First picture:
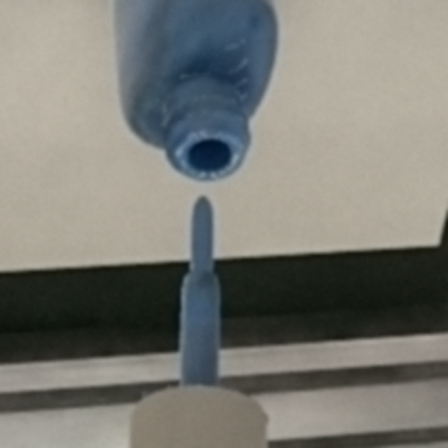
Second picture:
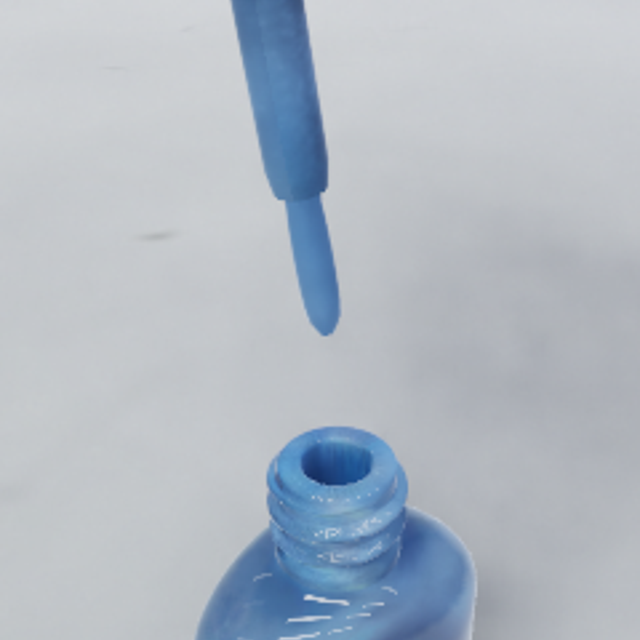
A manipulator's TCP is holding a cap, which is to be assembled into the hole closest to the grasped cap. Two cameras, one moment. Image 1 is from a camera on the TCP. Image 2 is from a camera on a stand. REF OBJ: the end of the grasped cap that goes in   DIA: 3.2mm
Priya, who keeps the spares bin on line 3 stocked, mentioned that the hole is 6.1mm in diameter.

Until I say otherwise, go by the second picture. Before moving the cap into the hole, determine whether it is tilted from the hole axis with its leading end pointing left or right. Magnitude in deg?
right, 8°
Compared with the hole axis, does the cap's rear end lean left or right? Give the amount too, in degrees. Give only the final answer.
left, 8°
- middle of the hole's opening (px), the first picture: (209, 155)
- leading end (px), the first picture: (202, 198)
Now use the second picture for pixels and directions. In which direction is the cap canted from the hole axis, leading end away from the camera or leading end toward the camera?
away
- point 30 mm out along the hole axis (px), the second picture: (337, 131)
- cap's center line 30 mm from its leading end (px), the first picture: (199, 388)
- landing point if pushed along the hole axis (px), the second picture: (328, 438)
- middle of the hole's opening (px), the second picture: (336, 460)
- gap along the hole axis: 11.4 mm
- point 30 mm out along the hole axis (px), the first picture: (230, 312)
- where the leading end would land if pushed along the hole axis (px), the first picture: (196, 142)
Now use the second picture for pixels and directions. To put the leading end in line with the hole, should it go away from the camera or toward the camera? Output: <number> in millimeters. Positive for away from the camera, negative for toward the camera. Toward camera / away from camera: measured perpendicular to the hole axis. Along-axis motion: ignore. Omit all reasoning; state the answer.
-3.2
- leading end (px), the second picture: (327, 330)
